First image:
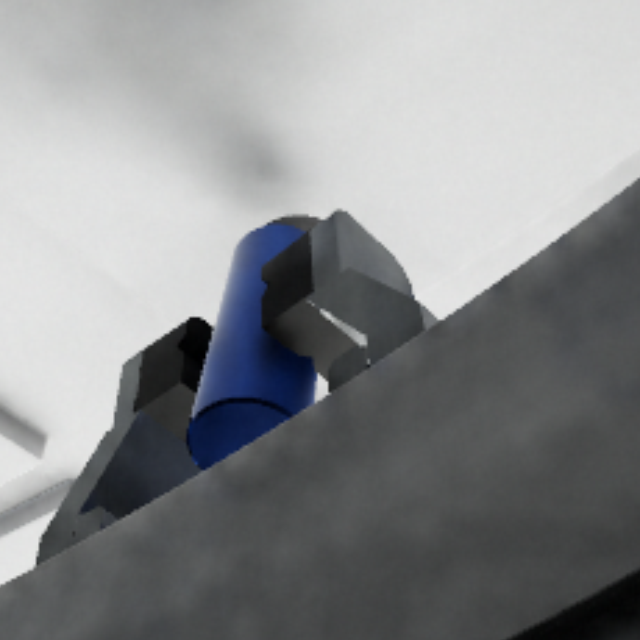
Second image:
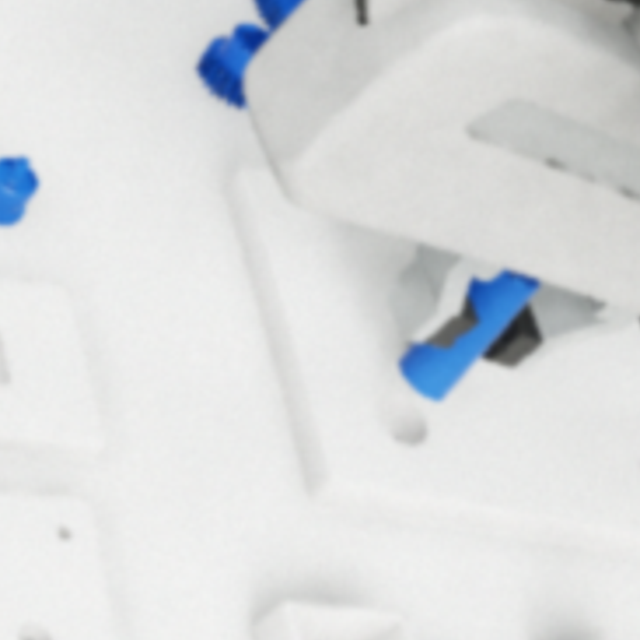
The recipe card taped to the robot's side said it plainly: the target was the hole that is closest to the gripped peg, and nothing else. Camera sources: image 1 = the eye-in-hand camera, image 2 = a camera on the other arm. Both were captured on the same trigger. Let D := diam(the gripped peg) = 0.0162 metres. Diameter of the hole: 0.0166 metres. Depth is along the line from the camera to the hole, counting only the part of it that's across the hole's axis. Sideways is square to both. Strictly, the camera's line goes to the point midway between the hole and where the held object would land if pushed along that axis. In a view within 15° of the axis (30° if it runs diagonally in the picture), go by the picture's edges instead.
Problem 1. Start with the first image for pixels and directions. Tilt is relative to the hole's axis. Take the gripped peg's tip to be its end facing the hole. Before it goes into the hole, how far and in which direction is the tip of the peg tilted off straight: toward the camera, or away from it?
13° away from the camera
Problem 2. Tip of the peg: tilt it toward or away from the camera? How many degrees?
Toward, 13°
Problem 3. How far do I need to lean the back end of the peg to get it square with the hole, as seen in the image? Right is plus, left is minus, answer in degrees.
5°
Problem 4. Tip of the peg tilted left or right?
Right
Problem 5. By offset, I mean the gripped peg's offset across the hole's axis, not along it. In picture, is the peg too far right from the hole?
No
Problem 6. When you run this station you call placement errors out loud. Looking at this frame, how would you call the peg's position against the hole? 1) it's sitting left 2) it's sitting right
1
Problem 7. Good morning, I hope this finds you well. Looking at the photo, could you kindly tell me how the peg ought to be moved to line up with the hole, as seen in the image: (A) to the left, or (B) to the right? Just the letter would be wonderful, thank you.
B
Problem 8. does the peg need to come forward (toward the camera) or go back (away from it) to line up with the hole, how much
back, 6 mm
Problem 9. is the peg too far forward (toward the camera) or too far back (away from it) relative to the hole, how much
too far forward, 6 mm
